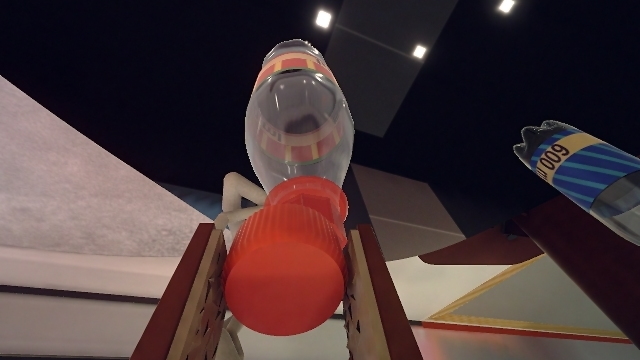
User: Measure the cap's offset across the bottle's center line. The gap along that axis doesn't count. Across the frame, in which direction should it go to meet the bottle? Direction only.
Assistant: right
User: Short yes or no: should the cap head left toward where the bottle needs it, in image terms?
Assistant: No
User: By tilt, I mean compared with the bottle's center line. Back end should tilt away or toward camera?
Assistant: away
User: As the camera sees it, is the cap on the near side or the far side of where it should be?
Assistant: the near side
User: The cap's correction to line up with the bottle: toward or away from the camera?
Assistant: Away
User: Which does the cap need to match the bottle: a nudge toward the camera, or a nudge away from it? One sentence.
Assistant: It needs a nudge away from the camera.
